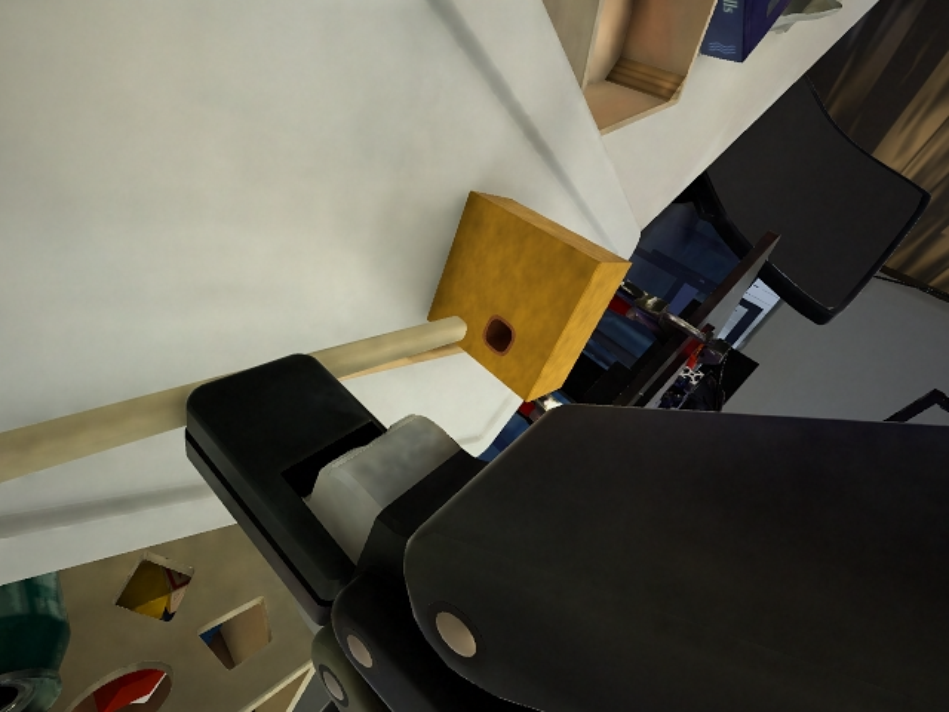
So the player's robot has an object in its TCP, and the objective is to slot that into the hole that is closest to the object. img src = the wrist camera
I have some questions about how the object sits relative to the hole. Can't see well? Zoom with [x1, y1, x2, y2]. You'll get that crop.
[390, 240, 610, 460]
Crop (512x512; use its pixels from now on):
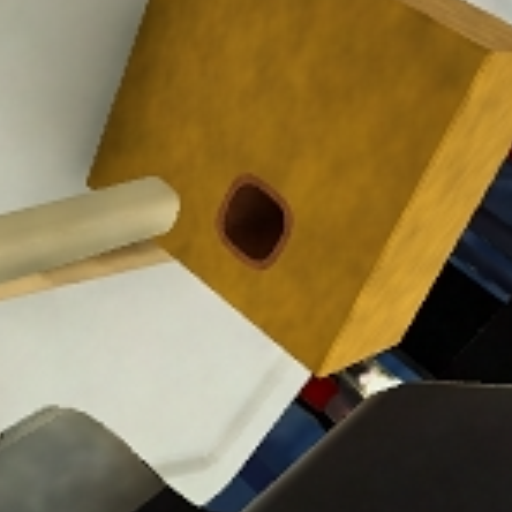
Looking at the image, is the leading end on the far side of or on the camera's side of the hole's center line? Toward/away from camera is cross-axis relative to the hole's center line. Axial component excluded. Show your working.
Leading end at [160, 203], hole at [253, 222]
Gap along the axis ≈ 29.1 mm
Pushed straight in, it lands at [297, 181]
Its miss has a component of 51.3 px towards the camera
Scale that way ≈ 5.51 px/mm
Offset = 51.3 / 5.51 = 9.3 mm
Final answer: camera's side
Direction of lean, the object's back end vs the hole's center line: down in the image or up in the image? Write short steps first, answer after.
Leading end at [160, 203]
10 mm back along its center line: [100, 220]
If it were straight, that would be at [99, 213]
The difference has a component of 6.7 px down in the image
At about 8.9 px/mm, that's 6.7 / 8.9 = 0.8 mm
Its back end leans asin(0.8 / 10) = 5° that way, so its leading end points up in the image
Final answer: down
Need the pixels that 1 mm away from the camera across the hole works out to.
5.3
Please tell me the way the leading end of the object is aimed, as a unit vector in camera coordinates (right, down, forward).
[0.64, -0.24, 0.73]
